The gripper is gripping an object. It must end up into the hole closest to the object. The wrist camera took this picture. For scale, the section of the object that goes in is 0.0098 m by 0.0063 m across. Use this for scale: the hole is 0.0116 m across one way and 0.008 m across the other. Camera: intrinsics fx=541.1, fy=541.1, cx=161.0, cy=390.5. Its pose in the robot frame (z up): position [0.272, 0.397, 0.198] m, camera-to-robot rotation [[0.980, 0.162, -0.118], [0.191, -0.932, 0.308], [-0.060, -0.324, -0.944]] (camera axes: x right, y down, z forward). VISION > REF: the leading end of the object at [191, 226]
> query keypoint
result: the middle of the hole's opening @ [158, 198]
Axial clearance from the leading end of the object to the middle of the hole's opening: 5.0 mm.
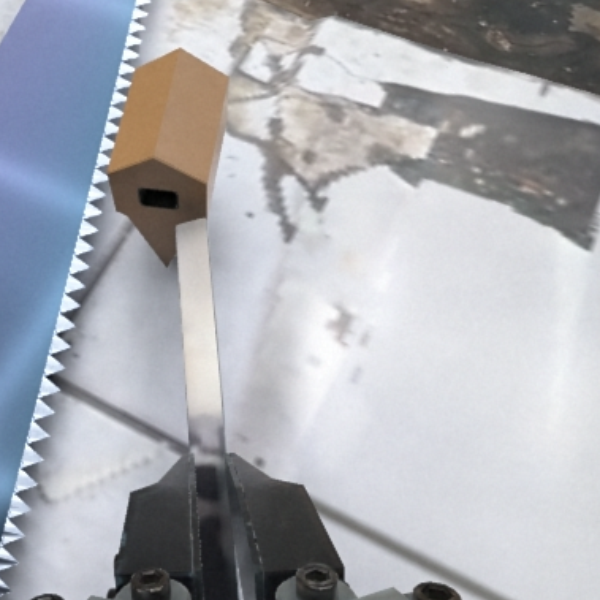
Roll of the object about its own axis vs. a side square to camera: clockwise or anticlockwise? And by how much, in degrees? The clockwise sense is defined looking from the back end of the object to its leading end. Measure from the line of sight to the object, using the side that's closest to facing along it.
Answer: 6 degrees anticlockwise
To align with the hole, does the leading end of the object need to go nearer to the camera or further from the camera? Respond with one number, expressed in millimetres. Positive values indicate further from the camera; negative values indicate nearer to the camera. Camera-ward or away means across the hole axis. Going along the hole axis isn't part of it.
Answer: -2.7
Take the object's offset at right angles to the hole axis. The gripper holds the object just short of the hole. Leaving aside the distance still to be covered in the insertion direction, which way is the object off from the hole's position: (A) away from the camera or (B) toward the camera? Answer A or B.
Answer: A
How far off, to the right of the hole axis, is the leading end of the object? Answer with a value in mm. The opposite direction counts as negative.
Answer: 11.7
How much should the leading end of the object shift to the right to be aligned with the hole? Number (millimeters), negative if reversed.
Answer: -11.7
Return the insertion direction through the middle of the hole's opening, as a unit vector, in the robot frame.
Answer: [0.00, 1.00, 0.00]
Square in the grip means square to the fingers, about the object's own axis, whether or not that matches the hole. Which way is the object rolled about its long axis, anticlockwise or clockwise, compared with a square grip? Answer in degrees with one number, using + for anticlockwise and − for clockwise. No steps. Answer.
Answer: 8
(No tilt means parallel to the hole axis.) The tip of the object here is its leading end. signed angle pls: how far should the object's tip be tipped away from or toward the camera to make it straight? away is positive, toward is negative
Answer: -6°
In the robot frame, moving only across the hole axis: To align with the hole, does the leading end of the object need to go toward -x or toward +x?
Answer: -x
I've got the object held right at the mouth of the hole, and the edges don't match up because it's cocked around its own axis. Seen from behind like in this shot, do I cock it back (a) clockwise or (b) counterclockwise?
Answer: a
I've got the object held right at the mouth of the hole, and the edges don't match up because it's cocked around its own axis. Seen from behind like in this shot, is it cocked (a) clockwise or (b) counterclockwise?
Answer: b
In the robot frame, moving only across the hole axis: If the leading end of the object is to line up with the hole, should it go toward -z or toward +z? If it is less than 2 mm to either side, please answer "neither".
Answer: +z
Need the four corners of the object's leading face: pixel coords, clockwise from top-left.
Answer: [174, 222], [206, 217], [209, 230], [178, 235]
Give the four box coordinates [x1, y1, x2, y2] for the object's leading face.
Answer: [174, 217, 209, 235]
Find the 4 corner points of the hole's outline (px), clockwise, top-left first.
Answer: [138, 187], [176, 192], [177, 209], [141, 205]
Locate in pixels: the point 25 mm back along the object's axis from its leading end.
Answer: [197, 296]
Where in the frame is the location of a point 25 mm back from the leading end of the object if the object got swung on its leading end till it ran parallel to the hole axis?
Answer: [177, 298]
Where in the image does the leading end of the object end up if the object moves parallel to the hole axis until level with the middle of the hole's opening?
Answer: [194, 213]
